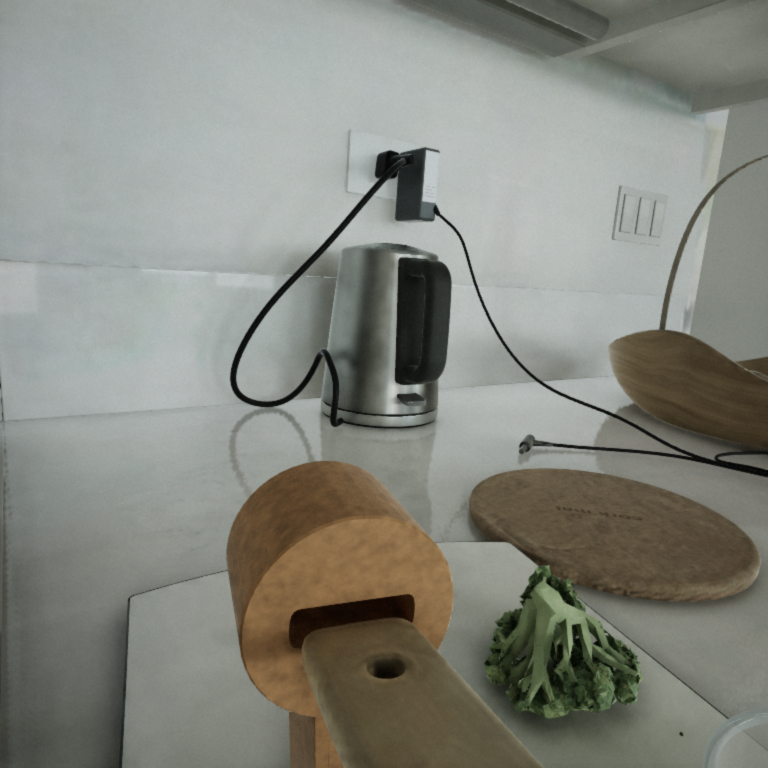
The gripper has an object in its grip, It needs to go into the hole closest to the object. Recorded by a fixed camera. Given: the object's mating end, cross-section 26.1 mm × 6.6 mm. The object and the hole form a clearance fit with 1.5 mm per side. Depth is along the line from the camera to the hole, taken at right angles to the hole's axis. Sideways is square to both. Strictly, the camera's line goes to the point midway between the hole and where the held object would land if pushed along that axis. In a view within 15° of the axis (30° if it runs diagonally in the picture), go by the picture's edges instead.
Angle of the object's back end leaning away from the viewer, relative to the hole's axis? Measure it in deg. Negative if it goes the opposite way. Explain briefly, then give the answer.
Leading end at [353, 633]
30 mm back along its center line: [406, 715]
If it were straight, that would be at [402, 740]
The difference has a component of 17.4 px toward the viewer
At about 4.39 px/mm, that's 17.4 / 4.39 = 4.0 mm
Its back end leans asin(4.0 / 30) = 8° that way, so its leading end points away from the viewer
Answer: -8

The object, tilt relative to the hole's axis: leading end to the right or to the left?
left

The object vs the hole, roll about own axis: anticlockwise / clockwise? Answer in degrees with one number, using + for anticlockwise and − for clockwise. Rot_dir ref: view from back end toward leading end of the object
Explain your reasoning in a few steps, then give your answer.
Across its leading end, its midline runs from [305, 641] to [398, 626]
Matched to the hole, that would run from [305, 642] to [398, 625]
So it's rolled about 0°
Answer: 0

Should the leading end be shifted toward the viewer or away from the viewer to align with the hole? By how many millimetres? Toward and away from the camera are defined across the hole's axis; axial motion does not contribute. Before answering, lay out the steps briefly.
Leading end at [353, 633], hole at [354, 620]
Gap along the axis ≈ 0.7 mm
Pushed straight in, it lands at [352, 631]
Its miss has a component of 8.9 px away from the viewer
Scale that way ≈ 3.7 px/mm
Offset = 8.9 / 3.7 = 2.4 mm
Answer: toward, 2.4 mm
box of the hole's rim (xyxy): [288, 592, 416, 650]
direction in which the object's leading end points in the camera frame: [-0.35, -0.06, 0.93]
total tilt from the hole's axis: 9°
